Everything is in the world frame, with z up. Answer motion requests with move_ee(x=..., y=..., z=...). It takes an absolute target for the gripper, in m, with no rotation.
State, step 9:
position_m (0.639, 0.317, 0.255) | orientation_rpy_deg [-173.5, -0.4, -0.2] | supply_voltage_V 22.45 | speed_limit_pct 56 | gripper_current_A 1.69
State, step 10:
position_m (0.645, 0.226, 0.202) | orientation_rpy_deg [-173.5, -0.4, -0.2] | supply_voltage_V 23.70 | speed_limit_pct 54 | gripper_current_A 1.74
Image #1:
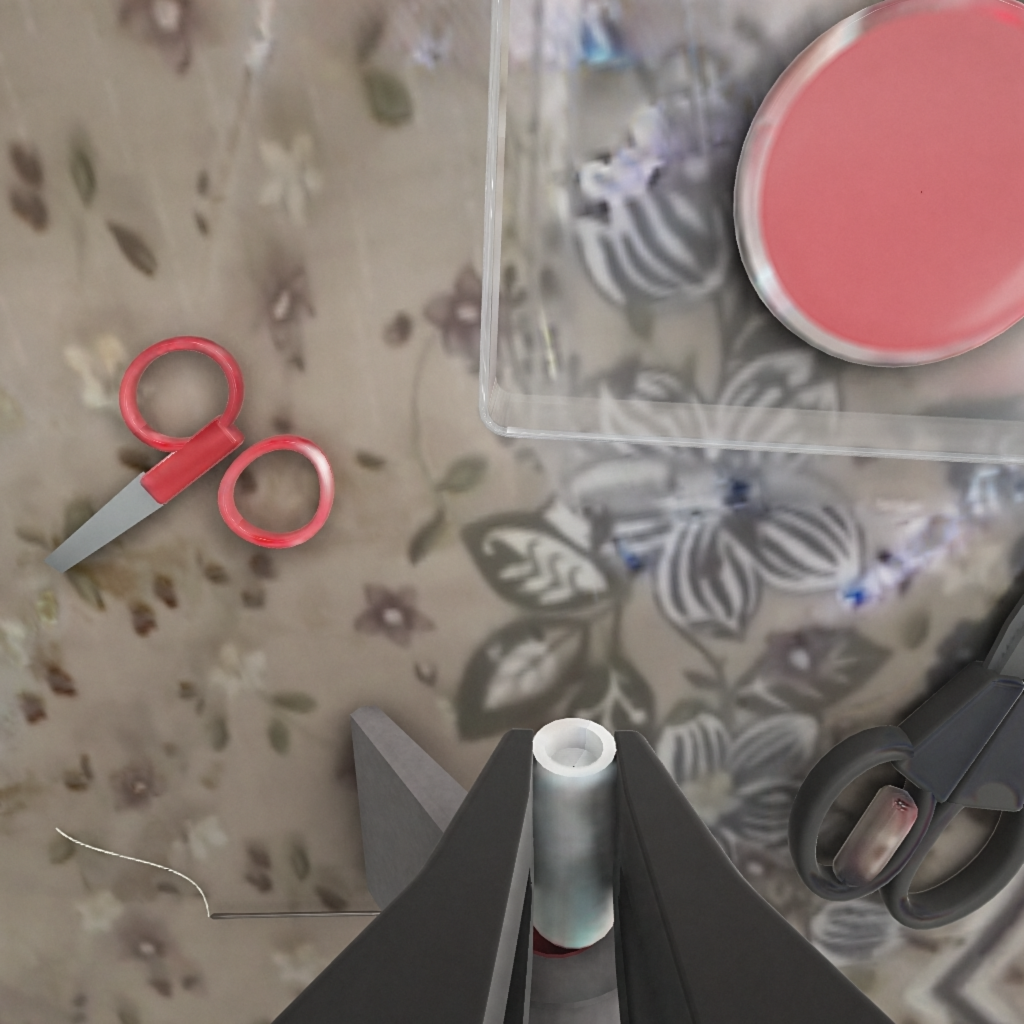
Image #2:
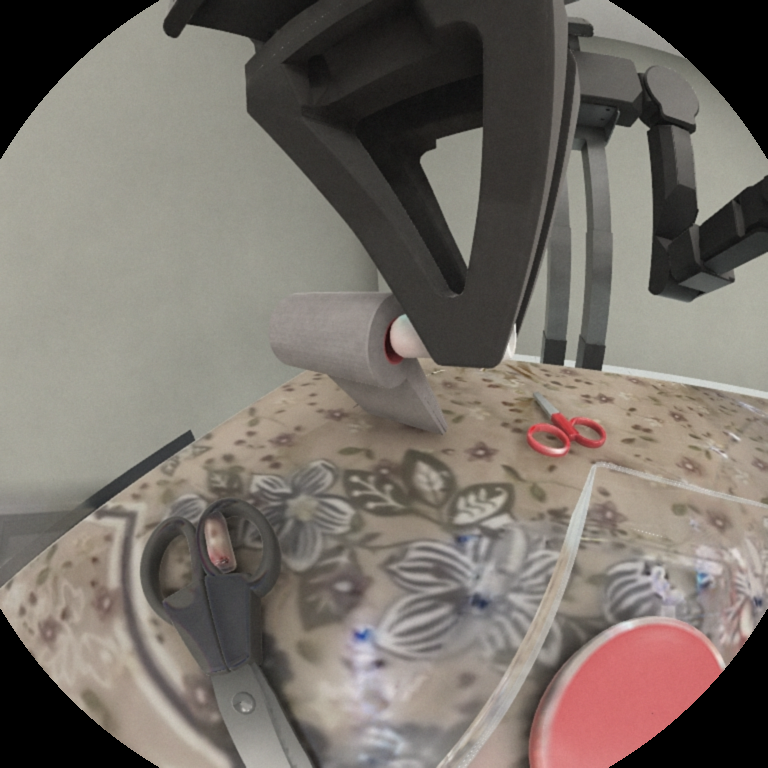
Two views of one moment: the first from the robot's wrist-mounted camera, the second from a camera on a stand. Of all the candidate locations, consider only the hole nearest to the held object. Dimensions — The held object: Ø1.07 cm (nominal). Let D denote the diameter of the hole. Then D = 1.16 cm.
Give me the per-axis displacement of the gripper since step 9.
(0.006, -0.091, -0.053)
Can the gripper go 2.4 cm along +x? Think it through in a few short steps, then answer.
Now at (0.645, 0.226, 0.202)
Move by (0.024, 0.000, 0.000)
x: 0.645 + 0.024 = 0.669
y: 0.226 + 0.000 = 0.226
z: 0.202 + 0.000 = 0.202
Answer: move_ee(x=0.669, y=0.226, z=0.202)
